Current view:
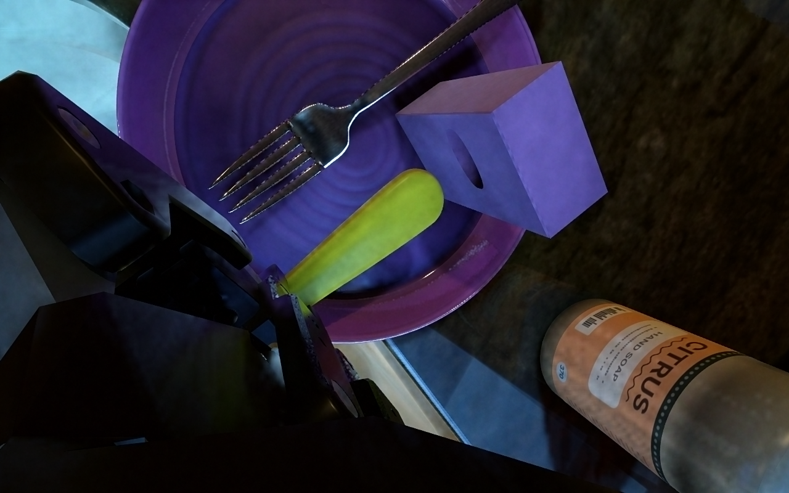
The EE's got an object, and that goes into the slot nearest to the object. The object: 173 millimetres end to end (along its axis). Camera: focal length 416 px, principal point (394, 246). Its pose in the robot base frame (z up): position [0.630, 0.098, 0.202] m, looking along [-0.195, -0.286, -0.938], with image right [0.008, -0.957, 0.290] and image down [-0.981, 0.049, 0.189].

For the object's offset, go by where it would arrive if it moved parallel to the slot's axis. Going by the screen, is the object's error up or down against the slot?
The error is down on the screen.
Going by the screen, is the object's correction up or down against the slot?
The correction is up on the screen.
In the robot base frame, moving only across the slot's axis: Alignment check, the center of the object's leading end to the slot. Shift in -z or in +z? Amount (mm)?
-z, 2 mm
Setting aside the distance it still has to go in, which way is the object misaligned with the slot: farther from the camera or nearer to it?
Nearer
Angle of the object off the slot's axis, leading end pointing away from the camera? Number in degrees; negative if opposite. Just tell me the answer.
0
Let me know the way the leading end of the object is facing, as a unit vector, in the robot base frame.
[0.58, -0.81, 0.00]
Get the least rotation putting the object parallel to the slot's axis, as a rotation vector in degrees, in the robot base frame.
[0, 0, -1]
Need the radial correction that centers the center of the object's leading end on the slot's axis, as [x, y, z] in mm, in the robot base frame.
[0.2, 0.2, -1.7]
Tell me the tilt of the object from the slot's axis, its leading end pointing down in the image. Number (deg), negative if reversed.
-1
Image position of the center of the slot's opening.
(464, 159)
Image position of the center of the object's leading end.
(438, 182)
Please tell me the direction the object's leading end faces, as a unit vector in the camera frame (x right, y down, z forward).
[0.78, -0.61, 0.11]
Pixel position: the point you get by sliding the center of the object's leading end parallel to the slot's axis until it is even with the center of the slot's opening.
(467, 160)
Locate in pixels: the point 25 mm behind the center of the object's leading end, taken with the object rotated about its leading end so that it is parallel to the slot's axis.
(385, 222)
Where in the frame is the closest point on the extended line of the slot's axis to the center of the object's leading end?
(436, 181)
